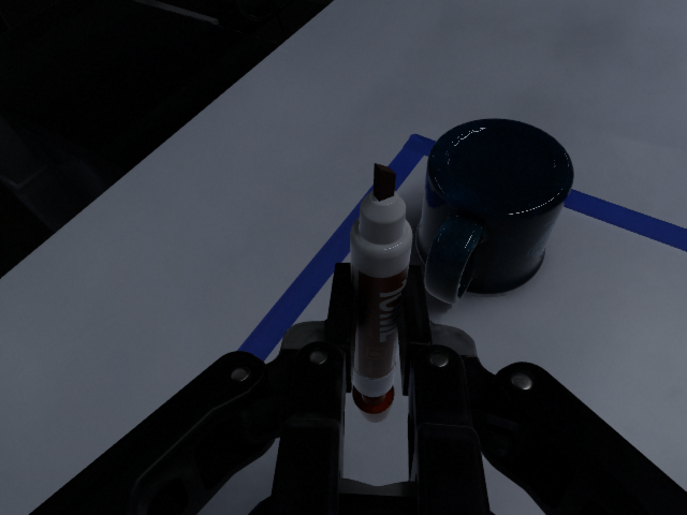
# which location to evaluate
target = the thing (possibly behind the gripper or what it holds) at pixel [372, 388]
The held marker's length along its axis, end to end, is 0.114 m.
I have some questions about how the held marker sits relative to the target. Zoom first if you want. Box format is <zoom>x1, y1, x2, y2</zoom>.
<zoom>320, 300, 430, 410</zoom>
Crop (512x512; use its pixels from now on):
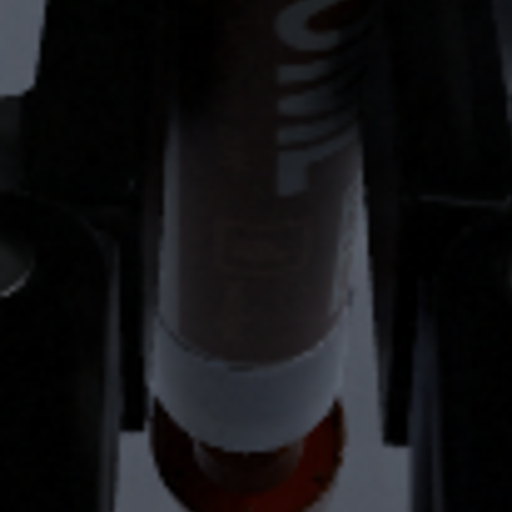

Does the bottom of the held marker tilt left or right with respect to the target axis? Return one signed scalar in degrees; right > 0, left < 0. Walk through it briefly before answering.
Bottom at (245, 359)
50 mm back along its center line: (263, 58)
If it were straight, that would be at (216, 117)
The difference has a component of 53.8 px right
At about 13.58 px/mm, that's 53.8 / 13.58 = 4.0 mm
Its back end leans asin(4.0 / 50) = 5° that way, so its bottom points left
=> -5

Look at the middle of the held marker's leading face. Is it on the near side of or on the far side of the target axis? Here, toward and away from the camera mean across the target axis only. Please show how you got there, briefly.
Bottom at (245, 359), target at (245, 411)
Gap along the axis ≈ 6.1 mm
Pushed straight on, it lands at (248, 382)
Its miss has a component of 27.9 px to the far side
Scale that way ≈ 10.49 px/mm
Offset = 27.9 / 10.49 = 2.7 mm
=> Far side

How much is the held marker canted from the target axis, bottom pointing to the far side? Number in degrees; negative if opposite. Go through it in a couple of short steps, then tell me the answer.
If it were straight, the held marker would be seen about 20° from end-on
It's seen about 26° from end-on
Its back end leans 26 - 20 = 6° to the far side, so its bottom points to the near side
=> -6
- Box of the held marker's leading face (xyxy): [149, 271, 342, 453]
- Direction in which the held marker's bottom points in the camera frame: [0.02, 0.65, 0.76]
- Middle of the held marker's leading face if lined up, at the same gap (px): (242, 389)
